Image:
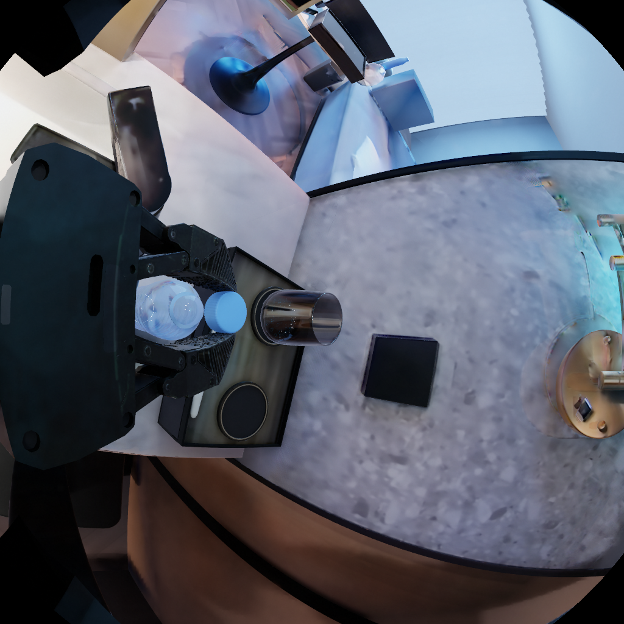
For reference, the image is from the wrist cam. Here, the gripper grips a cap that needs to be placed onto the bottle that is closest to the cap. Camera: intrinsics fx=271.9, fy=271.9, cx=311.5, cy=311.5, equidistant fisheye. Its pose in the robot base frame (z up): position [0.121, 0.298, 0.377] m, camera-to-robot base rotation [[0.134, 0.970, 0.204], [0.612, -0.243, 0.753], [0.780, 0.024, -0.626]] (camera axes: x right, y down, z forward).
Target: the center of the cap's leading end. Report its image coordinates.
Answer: (220, 312)
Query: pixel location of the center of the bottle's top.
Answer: (191, 310)
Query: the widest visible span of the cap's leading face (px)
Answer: 41
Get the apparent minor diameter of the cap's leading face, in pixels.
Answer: 31
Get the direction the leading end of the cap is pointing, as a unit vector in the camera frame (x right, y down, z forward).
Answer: [-0.84, -0.01, 0.54]
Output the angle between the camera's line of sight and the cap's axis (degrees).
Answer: 38
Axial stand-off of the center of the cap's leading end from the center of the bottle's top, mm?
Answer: 37 mm
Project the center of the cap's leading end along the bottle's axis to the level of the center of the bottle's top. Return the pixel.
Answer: (198, 311)
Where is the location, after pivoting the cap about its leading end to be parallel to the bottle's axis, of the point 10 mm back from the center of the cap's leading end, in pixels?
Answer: (227, 312)
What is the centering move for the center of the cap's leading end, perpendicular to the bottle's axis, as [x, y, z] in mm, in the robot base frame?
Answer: [-2.2, -6.5, 0.0]
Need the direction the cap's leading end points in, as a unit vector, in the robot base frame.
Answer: [-0.02, -0.11, -0.99]
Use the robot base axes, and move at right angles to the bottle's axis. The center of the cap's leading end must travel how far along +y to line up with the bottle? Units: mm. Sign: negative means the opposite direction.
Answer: -7
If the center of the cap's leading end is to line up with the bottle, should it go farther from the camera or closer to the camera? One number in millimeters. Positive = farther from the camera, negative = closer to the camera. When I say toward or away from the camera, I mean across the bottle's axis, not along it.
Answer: -7
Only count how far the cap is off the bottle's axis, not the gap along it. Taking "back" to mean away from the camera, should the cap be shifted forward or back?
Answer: forward
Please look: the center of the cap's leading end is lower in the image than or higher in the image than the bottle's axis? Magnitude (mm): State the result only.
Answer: 0 mm
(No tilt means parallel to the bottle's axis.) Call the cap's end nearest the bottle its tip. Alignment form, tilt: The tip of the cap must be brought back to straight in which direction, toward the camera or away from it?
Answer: The tip must be brought back 6° away from the camera.
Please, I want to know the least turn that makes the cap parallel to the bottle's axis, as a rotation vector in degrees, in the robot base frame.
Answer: [6, -1, 0]
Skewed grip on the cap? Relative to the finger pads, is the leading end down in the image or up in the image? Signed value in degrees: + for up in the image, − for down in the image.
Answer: 0
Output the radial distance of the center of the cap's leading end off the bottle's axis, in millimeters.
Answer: 7
